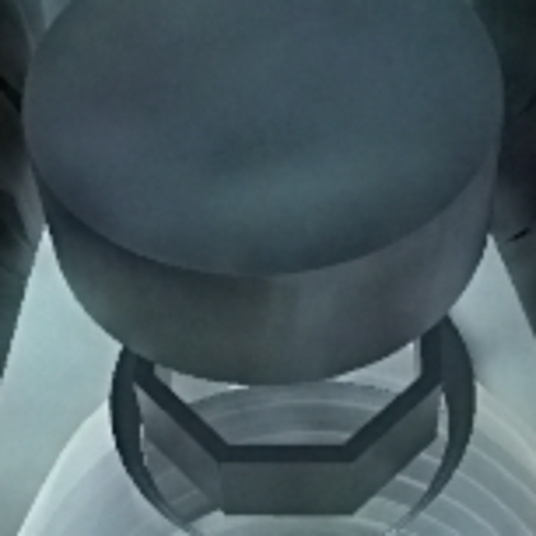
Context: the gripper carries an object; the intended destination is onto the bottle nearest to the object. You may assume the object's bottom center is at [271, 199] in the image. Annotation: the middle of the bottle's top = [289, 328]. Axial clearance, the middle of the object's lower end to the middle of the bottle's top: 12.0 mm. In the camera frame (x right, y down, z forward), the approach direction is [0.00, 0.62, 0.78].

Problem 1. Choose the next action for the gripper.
Move the object 1.9 mm nearer to the camera. Then guide it straight on.
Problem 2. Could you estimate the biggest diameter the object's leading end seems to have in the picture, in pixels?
440
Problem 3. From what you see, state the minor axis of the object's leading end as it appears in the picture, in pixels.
342
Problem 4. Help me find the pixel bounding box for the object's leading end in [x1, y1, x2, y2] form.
[52, 44, 491, 388]
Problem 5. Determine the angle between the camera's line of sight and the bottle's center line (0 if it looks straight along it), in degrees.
34
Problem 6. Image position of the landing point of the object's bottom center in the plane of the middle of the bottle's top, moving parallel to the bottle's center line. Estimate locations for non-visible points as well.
[279, 306]
